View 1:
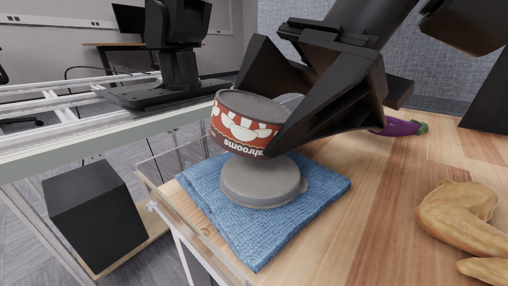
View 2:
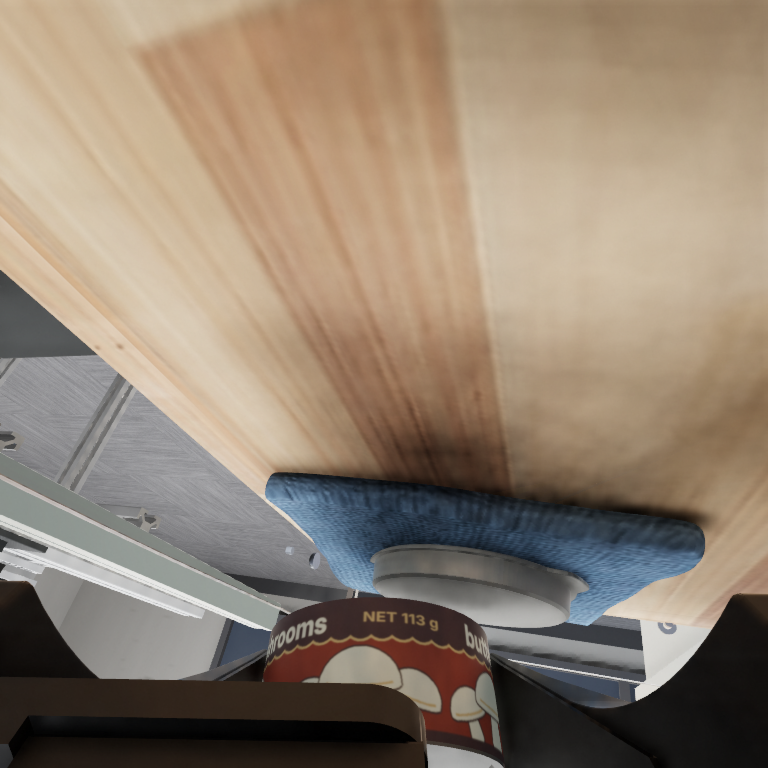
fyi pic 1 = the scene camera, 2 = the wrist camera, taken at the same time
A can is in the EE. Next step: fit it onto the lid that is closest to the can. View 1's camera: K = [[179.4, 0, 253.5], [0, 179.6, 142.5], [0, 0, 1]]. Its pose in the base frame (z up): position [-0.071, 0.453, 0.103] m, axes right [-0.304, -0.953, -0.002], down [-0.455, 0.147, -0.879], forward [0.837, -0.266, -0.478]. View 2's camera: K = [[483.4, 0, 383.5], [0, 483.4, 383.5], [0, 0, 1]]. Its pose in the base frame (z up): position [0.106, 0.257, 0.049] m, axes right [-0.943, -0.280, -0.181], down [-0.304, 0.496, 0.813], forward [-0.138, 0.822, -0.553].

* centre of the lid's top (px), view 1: [260, 168]
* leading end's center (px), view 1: [246, 136]
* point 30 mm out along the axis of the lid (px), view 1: [261, 135]
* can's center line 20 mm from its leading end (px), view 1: [253, 115]
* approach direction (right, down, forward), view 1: [0.00, 0.88, 0.48]
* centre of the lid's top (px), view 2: [466, 604]
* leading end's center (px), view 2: [378, 645]
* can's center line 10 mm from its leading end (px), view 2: [377, 683]
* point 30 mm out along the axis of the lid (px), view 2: [457, 715]
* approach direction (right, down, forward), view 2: [0.18, -0.81, 0.55]
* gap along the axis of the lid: 17.0 mm
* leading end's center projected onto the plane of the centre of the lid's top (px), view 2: [388, 587]
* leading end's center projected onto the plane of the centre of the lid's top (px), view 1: [246, 153]
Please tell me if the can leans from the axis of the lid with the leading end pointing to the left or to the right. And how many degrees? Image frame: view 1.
17° left
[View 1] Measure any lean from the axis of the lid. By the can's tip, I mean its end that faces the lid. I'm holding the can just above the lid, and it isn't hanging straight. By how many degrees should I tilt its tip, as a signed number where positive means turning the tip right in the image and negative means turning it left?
17°
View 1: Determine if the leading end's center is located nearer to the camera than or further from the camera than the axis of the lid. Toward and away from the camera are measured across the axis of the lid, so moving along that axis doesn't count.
further
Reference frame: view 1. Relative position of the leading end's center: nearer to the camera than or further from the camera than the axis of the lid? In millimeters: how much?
23.1 mm further
